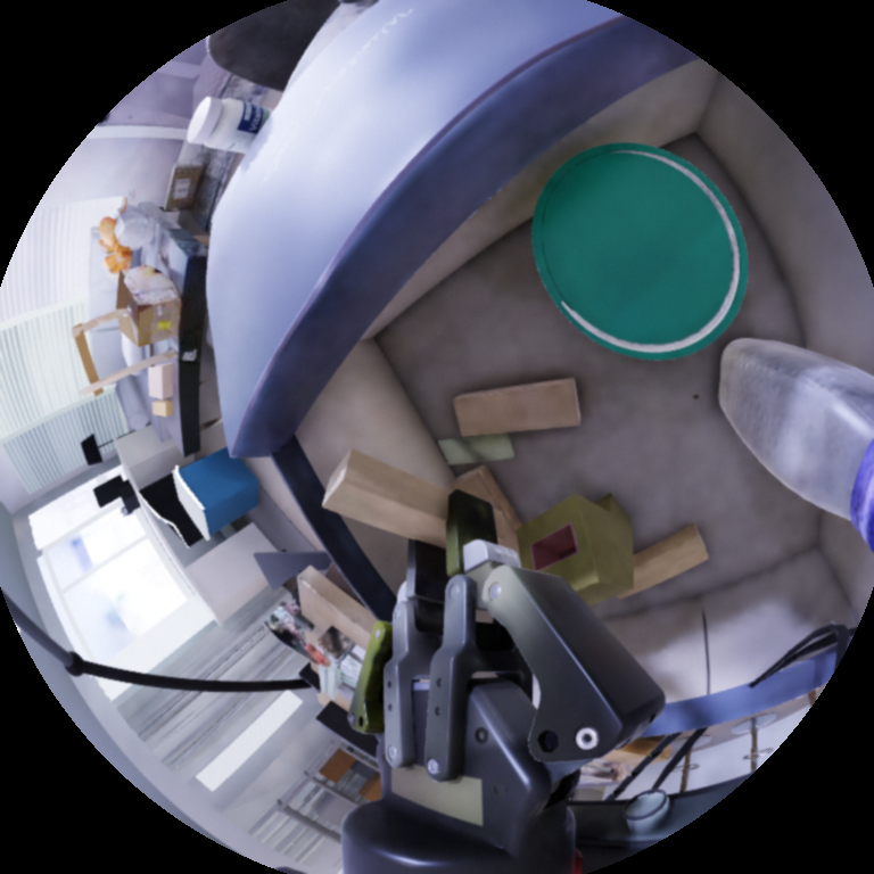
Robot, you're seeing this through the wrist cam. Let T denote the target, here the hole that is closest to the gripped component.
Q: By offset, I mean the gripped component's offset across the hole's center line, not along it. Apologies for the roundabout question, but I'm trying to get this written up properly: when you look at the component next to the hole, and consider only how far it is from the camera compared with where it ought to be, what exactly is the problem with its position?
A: It's too far from the camera
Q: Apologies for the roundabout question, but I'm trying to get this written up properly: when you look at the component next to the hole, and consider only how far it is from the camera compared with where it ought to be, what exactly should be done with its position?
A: Move it closer to the camera
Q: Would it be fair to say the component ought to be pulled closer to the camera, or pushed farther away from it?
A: pulled
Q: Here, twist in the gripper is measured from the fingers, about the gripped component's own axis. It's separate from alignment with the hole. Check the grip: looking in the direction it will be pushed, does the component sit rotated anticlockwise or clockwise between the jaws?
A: It sits rotated clockwise between the jaws.
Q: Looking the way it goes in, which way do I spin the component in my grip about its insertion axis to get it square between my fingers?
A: Counterclockwise
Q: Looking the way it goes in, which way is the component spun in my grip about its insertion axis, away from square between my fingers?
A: Clockwise
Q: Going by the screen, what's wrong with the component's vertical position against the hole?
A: It's low
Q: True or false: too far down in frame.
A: True
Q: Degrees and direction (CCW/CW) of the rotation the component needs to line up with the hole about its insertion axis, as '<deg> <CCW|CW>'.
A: 4 CCW
